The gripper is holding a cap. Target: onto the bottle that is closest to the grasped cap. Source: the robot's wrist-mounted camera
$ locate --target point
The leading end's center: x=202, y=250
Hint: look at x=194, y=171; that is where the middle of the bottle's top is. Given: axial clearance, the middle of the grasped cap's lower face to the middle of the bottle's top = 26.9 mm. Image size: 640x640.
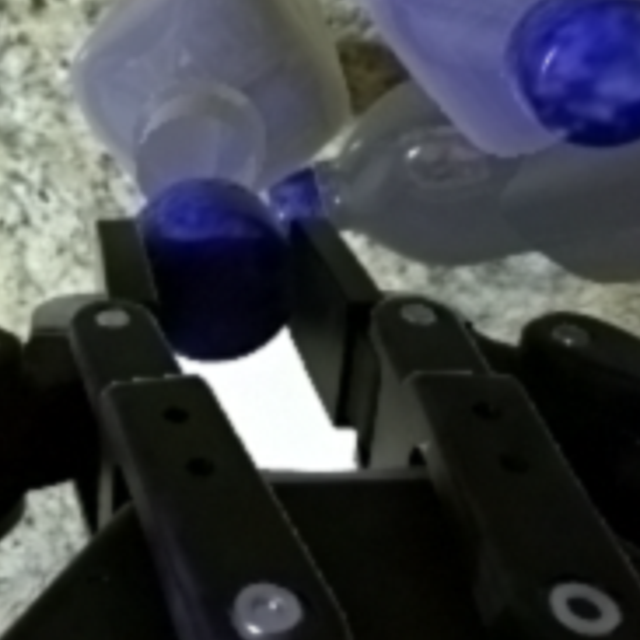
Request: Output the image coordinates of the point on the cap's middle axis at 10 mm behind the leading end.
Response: x=210, y=273

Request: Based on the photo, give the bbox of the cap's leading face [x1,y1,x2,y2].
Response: [124, 177, 281, 319]

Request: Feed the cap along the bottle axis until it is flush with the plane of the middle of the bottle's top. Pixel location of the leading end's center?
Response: x=208, y=194

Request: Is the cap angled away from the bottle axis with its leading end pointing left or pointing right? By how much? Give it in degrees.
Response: left, 11°

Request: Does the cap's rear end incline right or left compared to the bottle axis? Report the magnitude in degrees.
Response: right, 11°

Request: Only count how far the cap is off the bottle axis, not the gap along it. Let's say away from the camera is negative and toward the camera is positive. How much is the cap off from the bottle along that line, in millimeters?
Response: -5.2 mm
